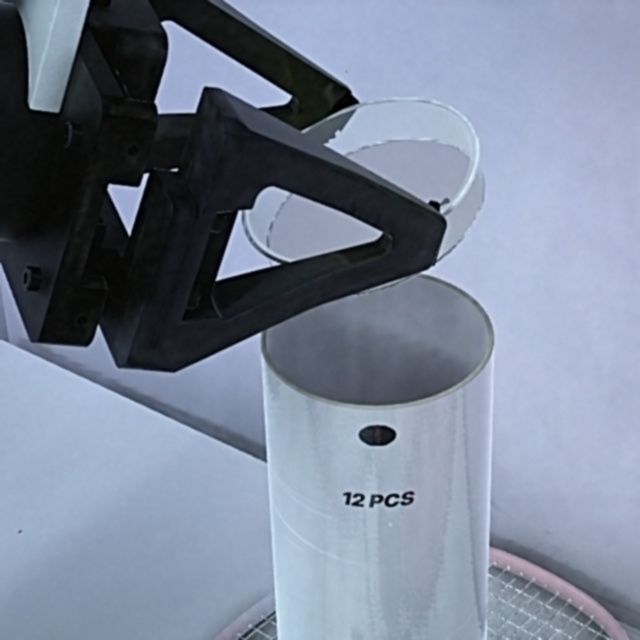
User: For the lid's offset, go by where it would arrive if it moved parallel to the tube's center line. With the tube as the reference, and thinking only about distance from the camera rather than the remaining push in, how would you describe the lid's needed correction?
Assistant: Further from the camera
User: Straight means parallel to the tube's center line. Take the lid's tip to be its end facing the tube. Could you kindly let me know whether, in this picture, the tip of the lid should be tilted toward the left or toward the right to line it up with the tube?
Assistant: The tip should be tilted toward the left.
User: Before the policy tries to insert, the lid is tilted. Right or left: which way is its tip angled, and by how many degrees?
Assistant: Right, 17.9 degrees
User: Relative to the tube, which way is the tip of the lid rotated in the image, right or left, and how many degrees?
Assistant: Right, 17.9 degrees
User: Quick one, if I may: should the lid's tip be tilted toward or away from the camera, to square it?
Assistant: Toward
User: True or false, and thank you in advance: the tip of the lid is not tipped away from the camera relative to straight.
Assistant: False
